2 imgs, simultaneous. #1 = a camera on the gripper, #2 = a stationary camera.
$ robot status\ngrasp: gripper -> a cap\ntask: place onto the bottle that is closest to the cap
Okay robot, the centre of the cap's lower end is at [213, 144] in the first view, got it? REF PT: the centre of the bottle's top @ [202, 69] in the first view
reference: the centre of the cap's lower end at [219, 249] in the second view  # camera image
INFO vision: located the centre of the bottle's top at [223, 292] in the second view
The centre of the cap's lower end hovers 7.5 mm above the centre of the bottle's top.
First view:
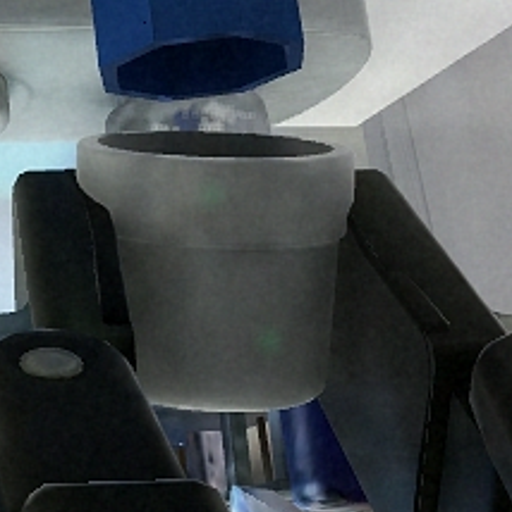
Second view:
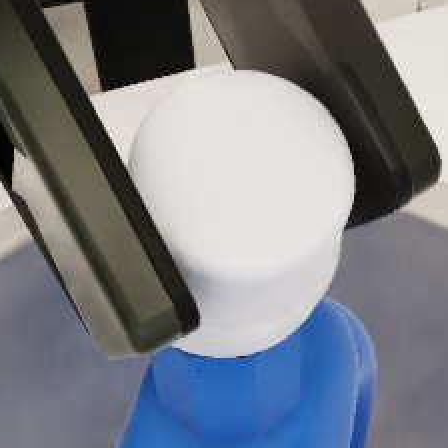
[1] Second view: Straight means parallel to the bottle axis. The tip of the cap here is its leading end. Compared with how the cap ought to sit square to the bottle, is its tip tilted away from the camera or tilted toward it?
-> Away from the camera

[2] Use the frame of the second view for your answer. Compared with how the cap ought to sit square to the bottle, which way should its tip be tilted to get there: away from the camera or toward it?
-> Toward it

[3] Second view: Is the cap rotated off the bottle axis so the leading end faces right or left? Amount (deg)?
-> Left, 7°
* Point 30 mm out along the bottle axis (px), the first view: [248, 383]
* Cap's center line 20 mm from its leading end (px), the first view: [208, 354]
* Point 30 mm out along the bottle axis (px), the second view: [208, 95]
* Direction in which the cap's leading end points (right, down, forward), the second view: [-0.08, 0.31, 0.95]
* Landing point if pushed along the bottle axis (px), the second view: [222, 291]
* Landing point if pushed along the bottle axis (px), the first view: [202, 68]
